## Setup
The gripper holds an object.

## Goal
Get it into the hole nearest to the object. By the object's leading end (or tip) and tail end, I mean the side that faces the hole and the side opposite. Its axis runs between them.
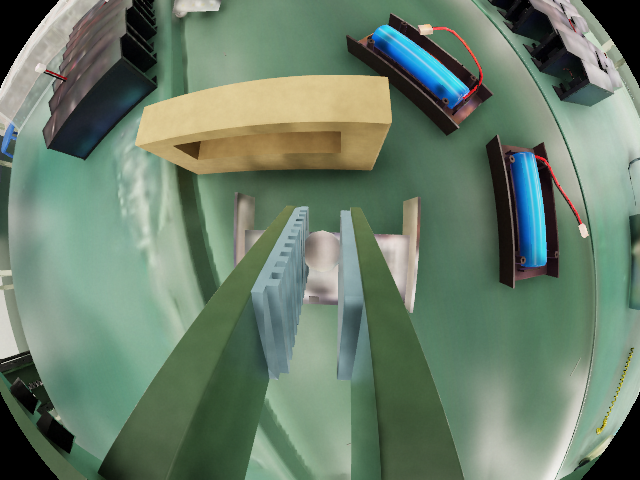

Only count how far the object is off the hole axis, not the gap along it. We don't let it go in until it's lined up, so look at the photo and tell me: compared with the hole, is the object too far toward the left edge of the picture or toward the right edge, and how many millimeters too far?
Toward the right edge, 31 mm

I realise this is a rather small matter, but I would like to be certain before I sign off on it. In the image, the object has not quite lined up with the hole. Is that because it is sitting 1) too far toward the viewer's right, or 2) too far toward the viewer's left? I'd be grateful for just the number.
1

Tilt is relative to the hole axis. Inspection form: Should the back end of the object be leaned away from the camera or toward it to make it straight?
The back end should be leaned 4° toward the camera.

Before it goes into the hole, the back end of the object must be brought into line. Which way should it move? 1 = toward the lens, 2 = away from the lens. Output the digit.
1

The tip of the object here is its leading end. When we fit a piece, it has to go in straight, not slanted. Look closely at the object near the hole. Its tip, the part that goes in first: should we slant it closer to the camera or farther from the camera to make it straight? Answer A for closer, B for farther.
B
